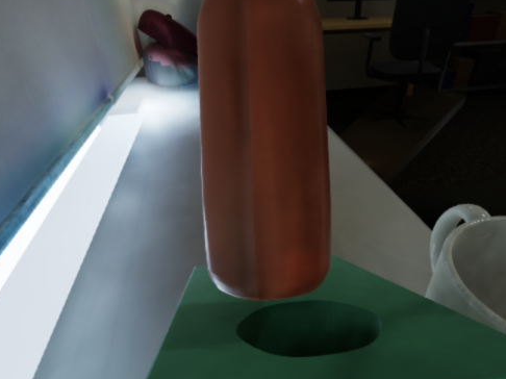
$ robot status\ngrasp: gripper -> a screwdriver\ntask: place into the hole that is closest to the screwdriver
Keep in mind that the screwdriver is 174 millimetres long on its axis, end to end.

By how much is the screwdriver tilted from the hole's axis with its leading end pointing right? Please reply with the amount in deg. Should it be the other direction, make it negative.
-1

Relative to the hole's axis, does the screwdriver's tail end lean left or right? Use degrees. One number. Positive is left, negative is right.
-1

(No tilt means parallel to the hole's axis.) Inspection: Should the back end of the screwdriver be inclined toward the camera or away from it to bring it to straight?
The back end should be inclined 6° away from the camera.

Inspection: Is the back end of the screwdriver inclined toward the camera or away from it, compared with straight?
The back end is inclined 6° toward the camera.

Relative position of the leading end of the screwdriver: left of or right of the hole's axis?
Left

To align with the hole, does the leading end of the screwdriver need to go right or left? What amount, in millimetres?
Right, 9.6 mm

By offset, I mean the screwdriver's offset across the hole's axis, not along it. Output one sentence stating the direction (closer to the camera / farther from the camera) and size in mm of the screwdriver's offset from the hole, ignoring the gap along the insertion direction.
The screwdriver is 4.4 mm farther from the camera.

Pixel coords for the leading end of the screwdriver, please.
(271, 280)

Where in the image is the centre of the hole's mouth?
(308, 322)

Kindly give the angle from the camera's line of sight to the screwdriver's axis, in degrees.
70°

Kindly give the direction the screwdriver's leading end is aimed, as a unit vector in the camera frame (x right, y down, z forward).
[0.03, 0.98, 0.21]

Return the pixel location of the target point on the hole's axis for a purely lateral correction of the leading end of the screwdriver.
(307, 283)

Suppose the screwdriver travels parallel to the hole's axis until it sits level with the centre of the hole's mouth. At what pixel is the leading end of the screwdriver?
(273, 318)
